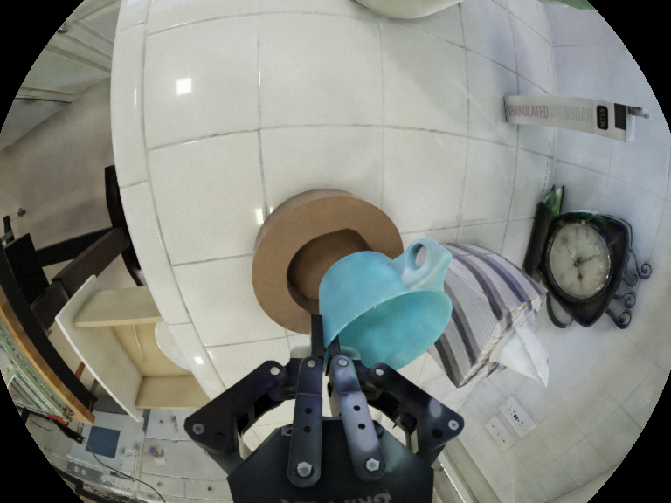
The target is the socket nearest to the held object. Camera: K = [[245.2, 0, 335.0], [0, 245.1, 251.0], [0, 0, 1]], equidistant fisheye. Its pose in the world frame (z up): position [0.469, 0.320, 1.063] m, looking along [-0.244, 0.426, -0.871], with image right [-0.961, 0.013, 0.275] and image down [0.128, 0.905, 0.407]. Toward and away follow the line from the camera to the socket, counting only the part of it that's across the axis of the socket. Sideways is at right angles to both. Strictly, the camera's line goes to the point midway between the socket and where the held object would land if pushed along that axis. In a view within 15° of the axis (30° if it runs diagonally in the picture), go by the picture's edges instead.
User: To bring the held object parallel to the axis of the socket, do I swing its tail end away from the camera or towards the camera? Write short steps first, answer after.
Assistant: Leading end at [357, 283]
50 mm back along its center line: [383, 327]
If it were straight, that would be at [382, 320]
The difference has a component of 6.7 px away from the camera
At about 0.91 px/mm, that's 6.7 / 0.91 = 7.4 mm
Its tail end leans asin(7.4 / 50) = 9° that way, so its leading end points towards the camera
Answer: Towards
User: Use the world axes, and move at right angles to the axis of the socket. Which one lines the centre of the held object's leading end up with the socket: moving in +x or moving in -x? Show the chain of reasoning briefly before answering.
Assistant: Move right ≈ -13.8 mm, along [-0.89, -0.45, 0.00]
Move away from the camera ≈ -9.0 mm, along [-0.45, 0.89, 0.00]
x: -13.8 × -0.89 + -9.0 × -0.45 = 16.3 mm
Answer: +x
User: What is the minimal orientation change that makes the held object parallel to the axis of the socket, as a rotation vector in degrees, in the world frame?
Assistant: [8, 2, 0]
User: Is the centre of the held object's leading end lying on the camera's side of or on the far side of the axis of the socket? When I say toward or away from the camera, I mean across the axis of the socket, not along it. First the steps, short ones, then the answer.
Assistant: Leading end at [357, 283], socket at [333, 276]
Gap along the axis ≈ 13.9 mm
Pushed straight in, it lands at [351, 275]
Its miss has a component of 8.3 px away from the camera
Scale that way ≈ 0.93 px/mm
Offset = 8.3 / 0.93 = 8.9 mm
Answer: Far side
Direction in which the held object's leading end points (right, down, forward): [-0.31, -0.53, 0.79]
